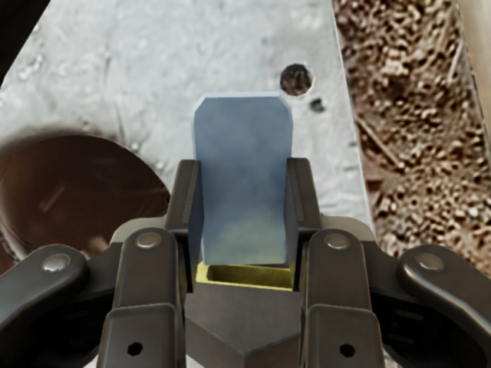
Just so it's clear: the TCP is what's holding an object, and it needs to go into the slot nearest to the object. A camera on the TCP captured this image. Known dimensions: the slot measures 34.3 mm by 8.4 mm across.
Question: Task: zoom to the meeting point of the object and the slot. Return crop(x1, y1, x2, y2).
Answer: crop(120, 78, 410, 368)
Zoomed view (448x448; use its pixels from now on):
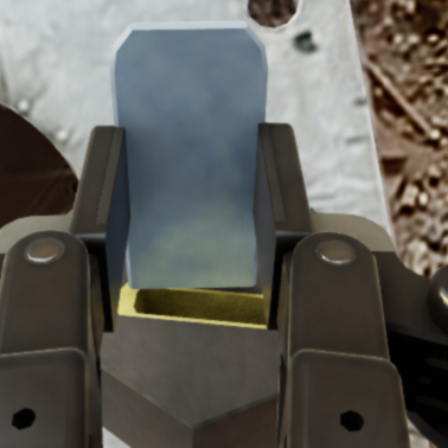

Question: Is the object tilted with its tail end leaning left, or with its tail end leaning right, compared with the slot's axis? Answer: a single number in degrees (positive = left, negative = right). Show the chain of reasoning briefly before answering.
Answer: Leading end at (192,282)
50 mm back along its center line: (189,90)
If it were straight, that would be at (196,95)
The difference has a component of 7.2 px left
At about 5.17 px/mm, that's 7.2 / 5.17 = 1.4 mm
Its tail end leans asin(1.4 / 50) = 2° that way, so its leading end points right
Final answer: 2

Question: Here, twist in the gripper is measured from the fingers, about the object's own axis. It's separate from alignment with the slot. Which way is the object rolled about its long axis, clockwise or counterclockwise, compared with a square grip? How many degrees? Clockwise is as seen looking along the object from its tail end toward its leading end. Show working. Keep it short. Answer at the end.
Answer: Across its leading end, its midline runs from (128,283) to (255,280)
Square in the fingers, that would run from (128,282) to (255,281)
So it's rolled about 1° counterclockwise
Final answer: Counterclockwise, 1°

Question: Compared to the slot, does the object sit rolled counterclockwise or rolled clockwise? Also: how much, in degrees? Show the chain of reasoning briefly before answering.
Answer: Across its leading end, its midline runs from (128,283) to (255,280)
Matched to the slot, that would run from (129,277) to (255,286)
So it's rolled about 7° counterclockwise
Final answer: Counterclockwise, 7°

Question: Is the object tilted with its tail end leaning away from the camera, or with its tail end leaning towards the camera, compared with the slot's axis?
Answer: Away

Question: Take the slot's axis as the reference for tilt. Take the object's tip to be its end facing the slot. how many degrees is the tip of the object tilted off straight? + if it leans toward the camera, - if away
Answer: +2°

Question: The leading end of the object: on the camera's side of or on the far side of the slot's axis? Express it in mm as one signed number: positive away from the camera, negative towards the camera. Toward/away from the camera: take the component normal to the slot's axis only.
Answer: 4.2
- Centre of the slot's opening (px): (207,306)
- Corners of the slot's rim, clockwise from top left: (138,286), (281,299), (281,326), (131,312)
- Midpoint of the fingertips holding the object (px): (192,160)
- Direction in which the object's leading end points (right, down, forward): [0.01, 0.85, 0.53]
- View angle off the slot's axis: 43°
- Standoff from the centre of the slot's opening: 3.4 mm
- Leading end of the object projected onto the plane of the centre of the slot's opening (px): (192,292)
